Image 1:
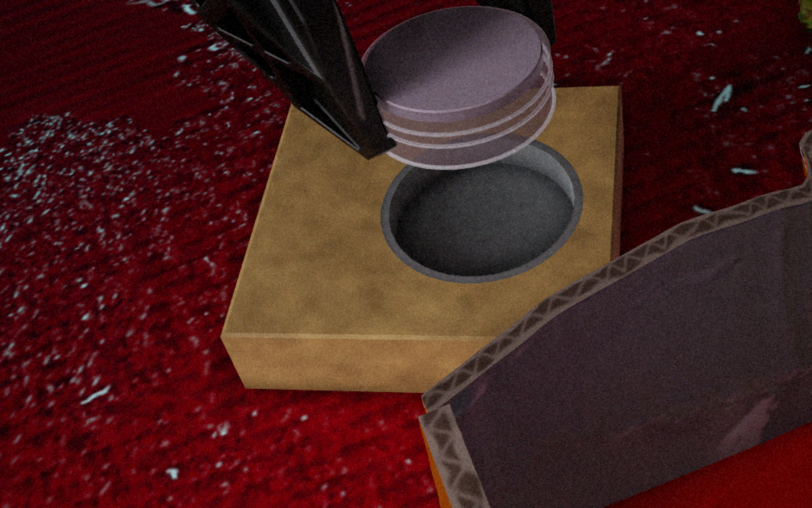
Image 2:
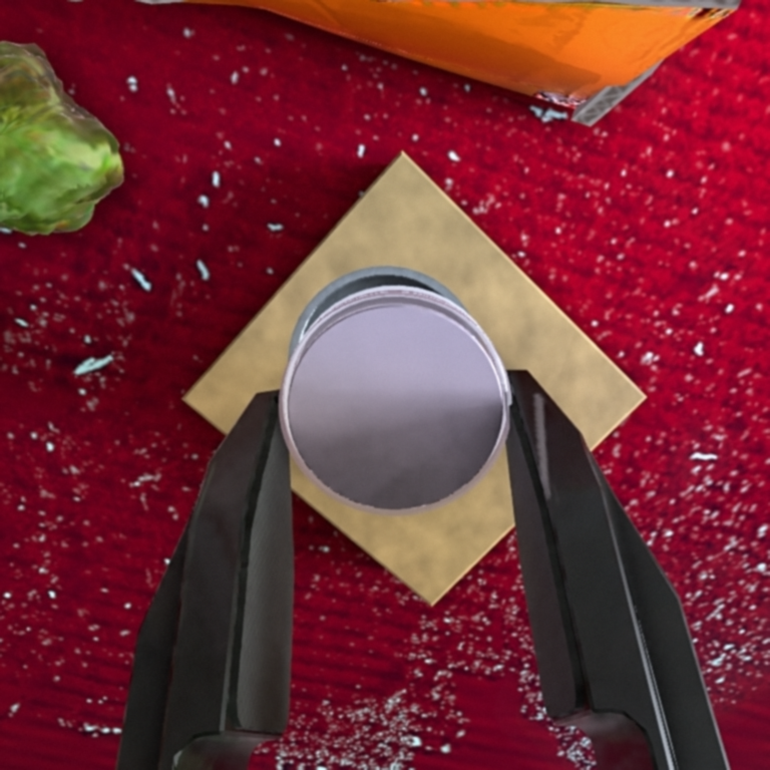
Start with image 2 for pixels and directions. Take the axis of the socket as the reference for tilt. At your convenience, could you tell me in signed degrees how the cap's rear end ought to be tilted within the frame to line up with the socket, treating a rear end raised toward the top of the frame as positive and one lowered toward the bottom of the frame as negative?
+4°
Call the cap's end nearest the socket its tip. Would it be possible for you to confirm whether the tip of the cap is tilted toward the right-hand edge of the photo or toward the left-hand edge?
It is tilted toward the right-hand edge.
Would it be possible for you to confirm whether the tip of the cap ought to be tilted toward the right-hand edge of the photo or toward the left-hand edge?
It ought to be tilted toward the left-hand edge.
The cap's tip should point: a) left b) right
a
